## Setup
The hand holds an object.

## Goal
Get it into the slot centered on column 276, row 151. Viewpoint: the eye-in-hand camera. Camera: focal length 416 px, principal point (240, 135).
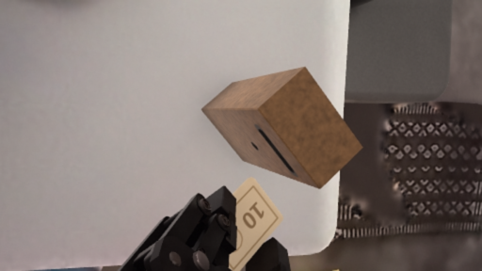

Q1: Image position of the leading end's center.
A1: (267, 197)
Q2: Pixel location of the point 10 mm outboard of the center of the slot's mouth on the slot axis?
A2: (260, 165)
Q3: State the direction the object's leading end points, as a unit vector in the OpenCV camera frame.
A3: [0.64, -0.60, 0.47]
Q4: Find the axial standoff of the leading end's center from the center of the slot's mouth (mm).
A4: 16.2 mm
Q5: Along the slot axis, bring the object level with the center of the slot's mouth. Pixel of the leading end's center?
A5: (292, 173)
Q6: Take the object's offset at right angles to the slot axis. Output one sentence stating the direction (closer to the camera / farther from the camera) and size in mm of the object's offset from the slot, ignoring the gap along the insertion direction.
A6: The object is 7.2 mm farther from the camera.
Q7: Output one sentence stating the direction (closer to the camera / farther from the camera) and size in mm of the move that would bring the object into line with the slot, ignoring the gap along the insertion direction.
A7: Move it 7.2 mm closer to the camera.
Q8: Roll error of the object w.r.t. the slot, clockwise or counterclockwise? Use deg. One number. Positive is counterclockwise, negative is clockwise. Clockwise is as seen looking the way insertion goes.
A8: 1
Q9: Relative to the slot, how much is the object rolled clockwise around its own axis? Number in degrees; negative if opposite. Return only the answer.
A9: -1
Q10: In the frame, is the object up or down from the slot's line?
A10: It's down from the line in the frame.
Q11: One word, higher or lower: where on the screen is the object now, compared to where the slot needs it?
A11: lower
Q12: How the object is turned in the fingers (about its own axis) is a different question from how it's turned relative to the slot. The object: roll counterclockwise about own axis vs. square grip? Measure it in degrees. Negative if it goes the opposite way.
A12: 2
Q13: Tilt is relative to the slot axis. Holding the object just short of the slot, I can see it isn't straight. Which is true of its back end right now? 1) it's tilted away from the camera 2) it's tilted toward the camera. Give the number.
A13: 2
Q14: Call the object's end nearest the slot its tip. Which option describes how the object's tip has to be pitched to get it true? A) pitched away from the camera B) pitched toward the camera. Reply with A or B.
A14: B
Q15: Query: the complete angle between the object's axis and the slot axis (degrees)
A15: 17°
